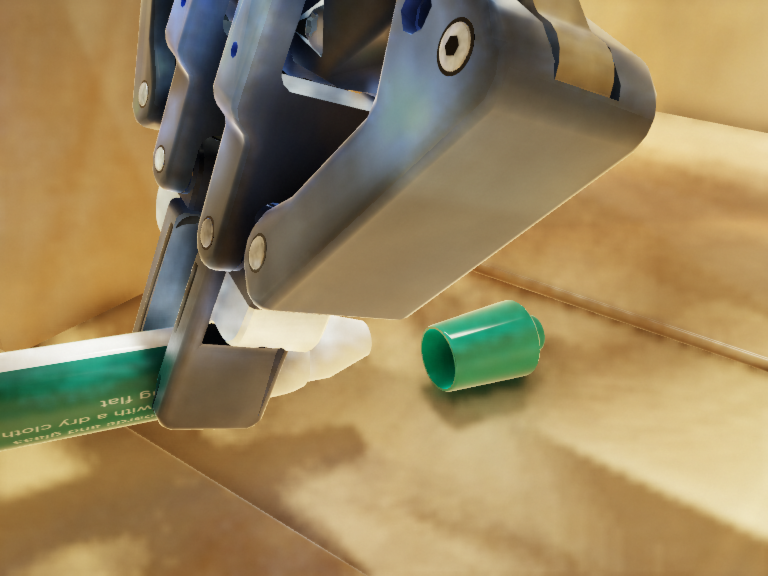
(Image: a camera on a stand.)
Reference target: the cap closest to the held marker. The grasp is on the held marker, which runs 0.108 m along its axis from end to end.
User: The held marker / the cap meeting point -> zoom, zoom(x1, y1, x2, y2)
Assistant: zoom(250, 160, 530, 440)
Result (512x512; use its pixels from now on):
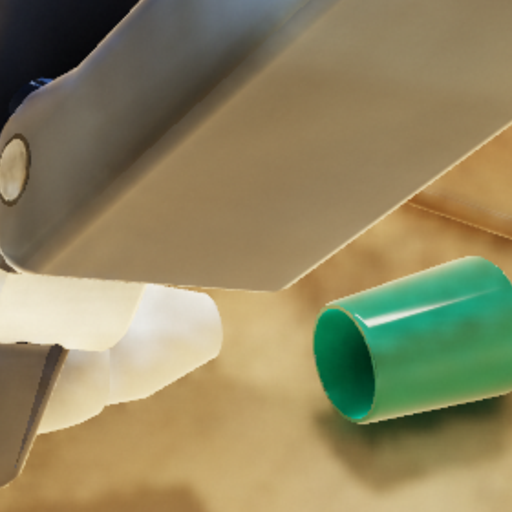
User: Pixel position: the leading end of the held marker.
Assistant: (207, 325)
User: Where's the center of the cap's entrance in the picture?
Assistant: (343, 363)
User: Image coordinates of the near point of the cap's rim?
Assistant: (371, 357)
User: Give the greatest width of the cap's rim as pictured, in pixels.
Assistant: 114
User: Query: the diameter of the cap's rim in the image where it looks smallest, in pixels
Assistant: 54
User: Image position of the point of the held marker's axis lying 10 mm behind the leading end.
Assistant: (133, 338)
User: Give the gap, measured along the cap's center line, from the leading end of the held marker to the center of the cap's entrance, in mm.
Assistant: 18.1
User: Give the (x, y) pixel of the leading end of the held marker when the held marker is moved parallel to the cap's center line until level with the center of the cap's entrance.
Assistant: (332, 294)
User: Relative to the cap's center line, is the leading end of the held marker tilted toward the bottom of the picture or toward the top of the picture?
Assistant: Down
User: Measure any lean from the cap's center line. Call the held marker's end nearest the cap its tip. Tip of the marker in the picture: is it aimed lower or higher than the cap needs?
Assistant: lower
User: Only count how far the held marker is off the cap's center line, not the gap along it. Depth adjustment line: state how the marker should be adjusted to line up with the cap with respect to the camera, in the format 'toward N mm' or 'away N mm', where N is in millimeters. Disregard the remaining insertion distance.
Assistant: away 1.7 mm
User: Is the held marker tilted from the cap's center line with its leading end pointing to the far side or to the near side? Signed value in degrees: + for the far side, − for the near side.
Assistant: 2
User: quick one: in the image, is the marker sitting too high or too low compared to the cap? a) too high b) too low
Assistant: a
